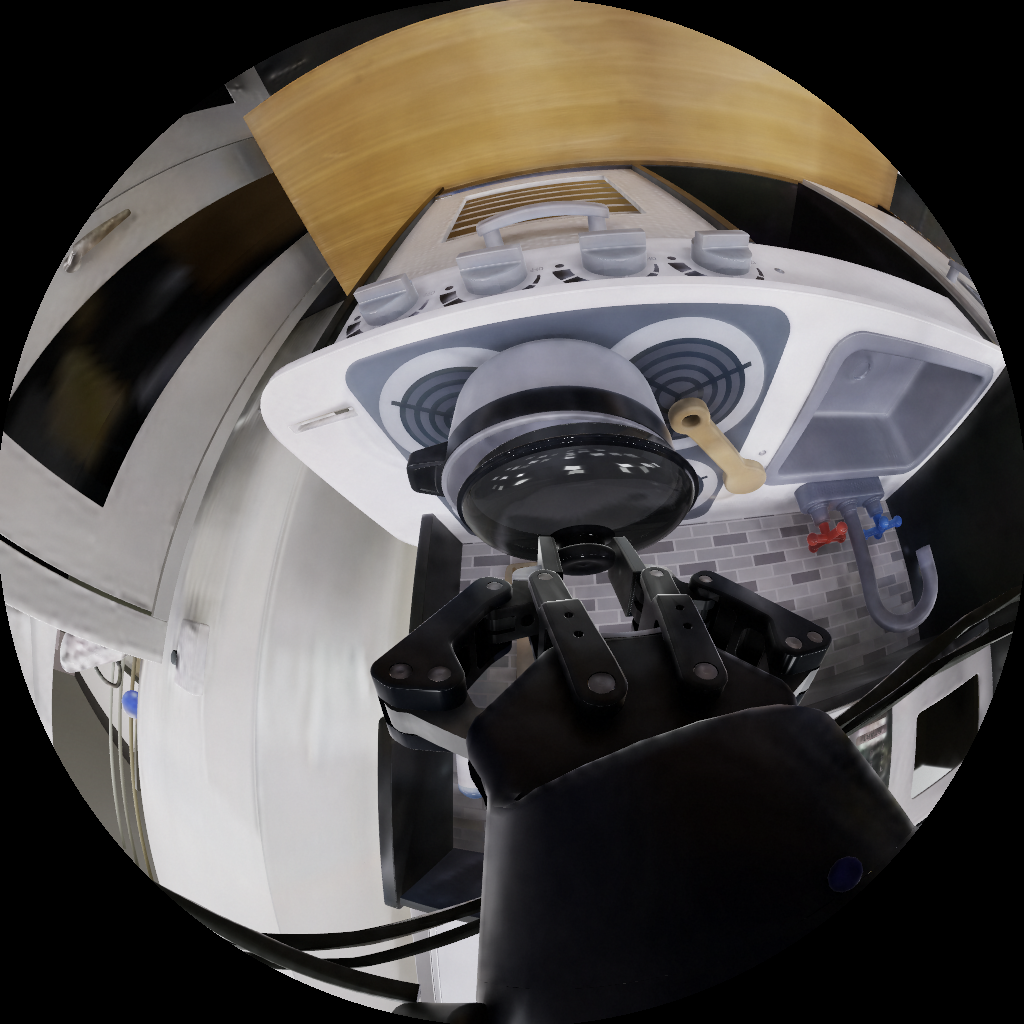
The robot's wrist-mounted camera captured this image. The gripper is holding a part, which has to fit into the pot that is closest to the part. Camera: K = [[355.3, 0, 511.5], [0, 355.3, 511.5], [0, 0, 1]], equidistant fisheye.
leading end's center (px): (577, 493)
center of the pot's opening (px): (561, 494)
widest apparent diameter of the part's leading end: 216 px
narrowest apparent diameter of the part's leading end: 112 px
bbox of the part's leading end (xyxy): [468, 421, 684, 535]
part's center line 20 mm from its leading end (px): (580, 529)
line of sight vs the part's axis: 61 degrees
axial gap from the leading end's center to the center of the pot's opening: 2.6 mm
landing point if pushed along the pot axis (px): (577, 489)
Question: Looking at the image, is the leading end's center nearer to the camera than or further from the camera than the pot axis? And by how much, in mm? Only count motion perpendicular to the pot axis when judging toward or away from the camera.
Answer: 4.9 mm nearer
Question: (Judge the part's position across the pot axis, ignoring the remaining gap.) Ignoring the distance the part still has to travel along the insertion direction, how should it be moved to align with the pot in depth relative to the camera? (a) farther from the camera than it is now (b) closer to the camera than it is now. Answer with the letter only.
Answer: a
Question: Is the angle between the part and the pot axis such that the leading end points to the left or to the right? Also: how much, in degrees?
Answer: 0 degrees
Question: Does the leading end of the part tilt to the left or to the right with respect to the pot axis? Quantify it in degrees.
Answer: 0 degrees
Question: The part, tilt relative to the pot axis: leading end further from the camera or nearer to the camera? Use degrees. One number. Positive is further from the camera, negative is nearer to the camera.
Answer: 0
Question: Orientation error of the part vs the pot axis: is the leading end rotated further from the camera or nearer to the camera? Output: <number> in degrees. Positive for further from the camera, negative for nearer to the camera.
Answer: 0
